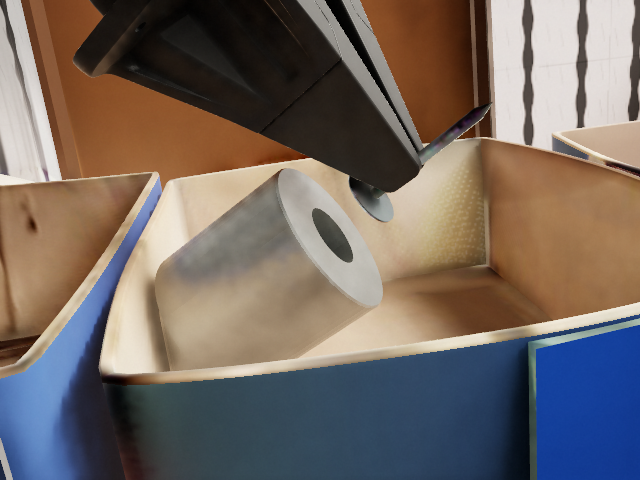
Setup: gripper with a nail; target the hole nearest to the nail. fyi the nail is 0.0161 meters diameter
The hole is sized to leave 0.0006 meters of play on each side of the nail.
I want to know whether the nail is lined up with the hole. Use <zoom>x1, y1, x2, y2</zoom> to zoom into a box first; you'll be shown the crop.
<zoom>290, 40, 600, 350</zoom>
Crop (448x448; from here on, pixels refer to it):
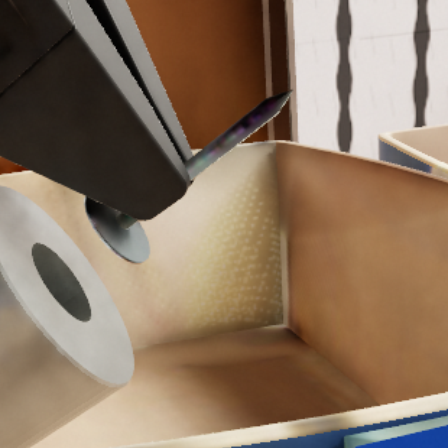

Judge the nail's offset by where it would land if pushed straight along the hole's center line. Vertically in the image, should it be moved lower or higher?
Lower

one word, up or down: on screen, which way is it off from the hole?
up

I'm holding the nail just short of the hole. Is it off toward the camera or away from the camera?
It's off away from the camera.

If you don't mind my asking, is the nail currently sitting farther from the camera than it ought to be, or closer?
farther

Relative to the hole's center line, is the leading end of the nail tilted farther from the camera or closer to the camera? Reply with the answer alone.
Farther

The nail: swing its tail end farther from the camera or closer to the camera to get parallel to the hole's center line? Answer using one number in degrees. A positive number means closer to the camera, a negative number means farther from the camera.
-12

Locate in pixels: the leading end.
[112, 230]

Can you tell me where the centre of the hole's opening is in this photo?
[61, 282]

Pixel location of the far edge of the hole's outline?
[73, 273]

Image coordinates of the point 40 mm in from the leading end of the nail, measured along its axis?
[289, 89]

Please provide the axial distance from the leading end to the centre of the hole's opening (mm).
12.5 mm

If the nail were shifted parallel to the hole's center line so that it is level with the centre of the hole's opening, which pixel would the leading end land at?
[58, 268]
